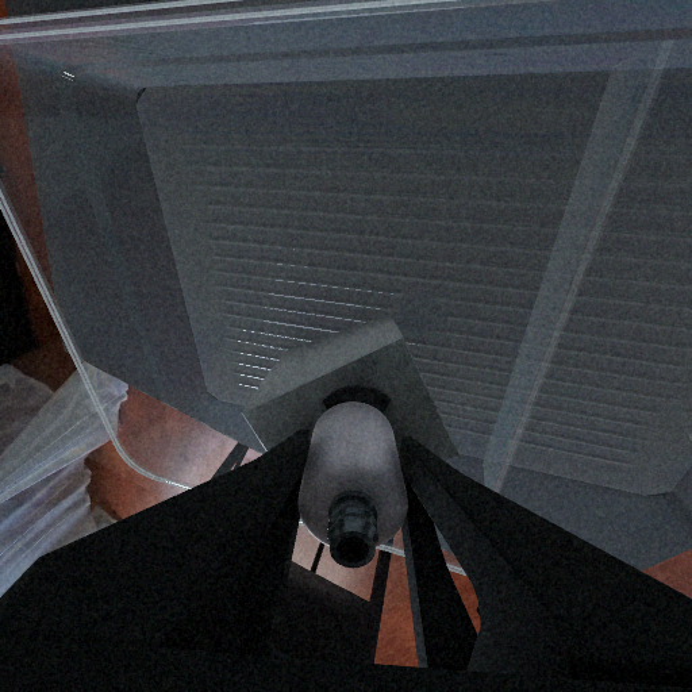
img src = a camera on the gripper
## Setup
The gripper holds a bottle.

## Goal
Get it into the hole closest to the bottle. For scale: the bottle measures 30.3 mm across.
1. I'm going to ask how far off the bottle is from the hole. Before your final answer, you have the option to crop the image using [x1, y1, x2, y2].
[310, 340, 570, 600]
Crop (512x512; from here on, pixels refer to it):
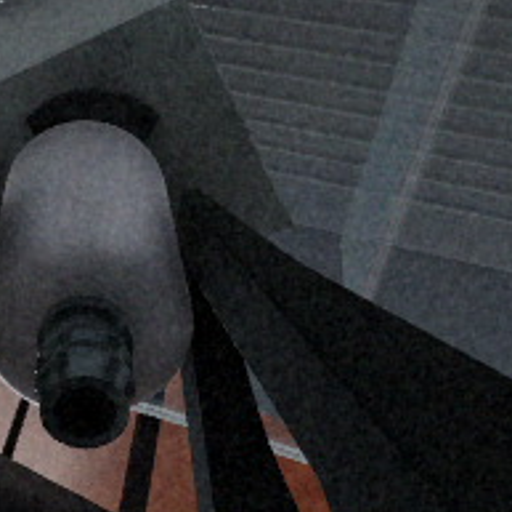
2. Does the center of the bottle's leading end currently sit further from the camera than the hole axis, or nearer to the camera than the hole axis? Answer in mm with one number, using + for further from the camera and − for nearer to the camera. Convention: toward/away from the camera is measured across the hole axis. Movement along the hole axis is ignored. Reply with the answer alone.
4.3
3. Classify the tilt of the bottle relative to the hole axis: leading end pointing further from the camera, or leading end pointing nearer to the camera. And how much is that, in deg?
Further, 0.6°
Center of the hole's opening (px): (94, 166)
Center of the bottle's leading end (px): (85, 190)
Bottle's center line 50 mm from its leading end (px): (84, 409)
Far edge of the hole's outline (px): (96, 240)
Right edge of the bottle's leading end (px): (163, 188)
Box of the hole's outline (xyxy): [10, 88, 178, 239]
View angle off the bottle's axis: 30.4°
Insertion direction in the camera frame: [0.01, -0.27, 0.96]
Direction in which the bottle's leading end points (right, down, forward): [0.02, -0.26, 0.96]
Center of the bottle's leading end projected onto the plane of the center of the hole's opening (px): (85, 186)
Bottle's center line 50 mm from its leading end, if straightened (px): (88, 413)
